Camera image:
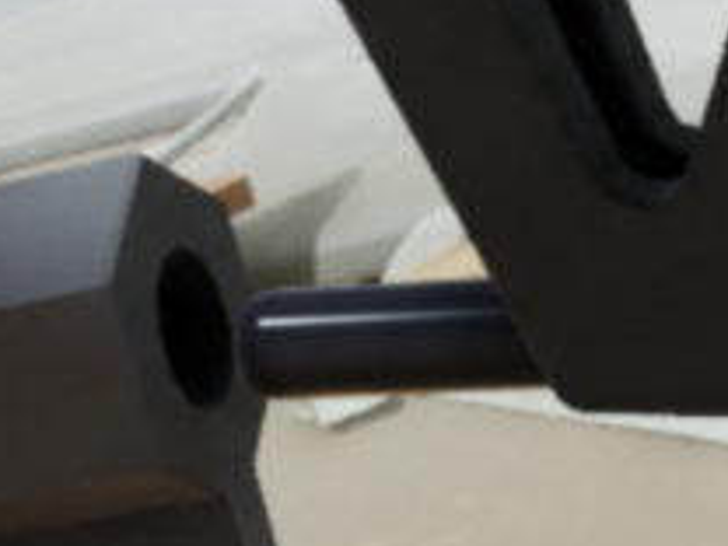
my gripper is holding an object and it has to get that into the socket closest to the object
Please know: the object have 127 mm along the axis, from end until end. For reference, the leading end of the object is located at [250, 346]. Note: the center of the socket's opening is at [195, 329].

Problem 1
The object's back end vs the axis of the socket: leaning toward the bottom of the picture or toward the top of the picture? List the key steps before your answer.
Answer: Leading end at [250, 346]
10 mm back along its center line: [390, 339]
If it were straight, that would be at [386, 318]
The difference has a component of 21.0 px toward the bottom of the picture
At about 15.18 px/mm, that's 21.0 / 15.18 = 1.4 mm
Its back end leans asin(1.4 / 10) = 8° that way, so its leading end points toward the top of the picture
Final answer: Down
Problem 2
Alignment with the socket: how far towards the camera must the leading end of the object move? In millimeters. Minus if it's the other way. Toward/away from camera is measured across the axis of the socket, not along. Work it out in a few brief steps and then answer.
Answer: Leading end at [250, 346], socket at [195, 329]
Gap along the axis ≈ 3.7 mm
Pushed straight in, it lands at [201, 356]
Its miss has a component of 0.0 px further from the camera
Scale that way ≈ 6.12 px/mm
Offset = 0.0 / 6.12 = 0.0 mm
Final answer: 0.0
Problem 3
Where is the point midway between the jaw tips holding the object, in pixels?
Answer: [691, 390]
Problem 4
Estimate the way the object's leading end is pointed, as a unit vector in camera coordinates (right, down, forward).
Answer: [-0.91, 0.03, 0.41]
